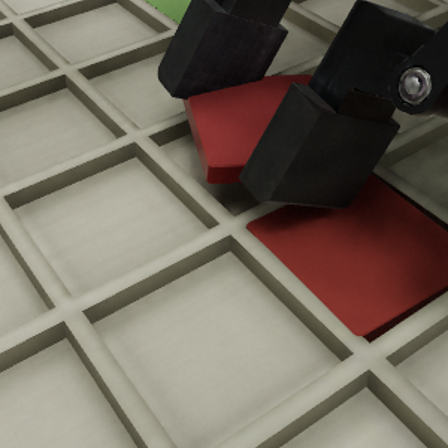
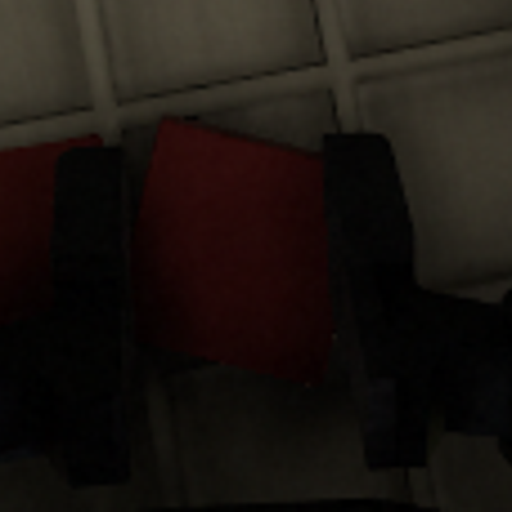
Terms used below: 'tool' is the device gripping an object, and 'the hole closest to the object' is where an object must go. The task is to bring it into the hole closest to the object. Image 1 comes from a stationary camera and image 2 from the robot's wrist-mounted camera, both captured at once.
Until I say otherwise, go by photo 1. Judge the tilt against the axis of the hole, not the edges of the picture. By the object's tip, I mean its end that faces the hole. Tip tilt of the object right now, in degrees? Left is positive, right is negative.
+6°

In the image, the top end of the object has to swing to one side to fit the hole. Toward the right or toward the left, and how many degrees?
Toward the left, 6°

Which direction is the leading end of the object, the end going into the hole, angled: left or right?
left

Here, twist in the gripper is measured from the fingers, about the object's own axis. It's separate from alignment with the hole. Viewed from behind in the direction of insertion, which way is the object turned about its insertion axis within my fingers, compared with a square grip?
Clockwise

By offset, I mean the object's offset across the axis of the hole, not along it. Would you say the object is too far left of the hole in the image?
No

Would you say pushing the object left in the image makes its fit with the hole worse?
No

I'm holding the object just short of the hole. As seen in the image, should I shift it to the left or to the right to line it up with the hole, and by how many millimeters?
To the left, 3 mm

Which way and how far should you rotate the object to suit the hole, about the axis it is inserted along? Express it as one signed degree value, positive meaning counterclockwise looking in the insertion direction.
+25°
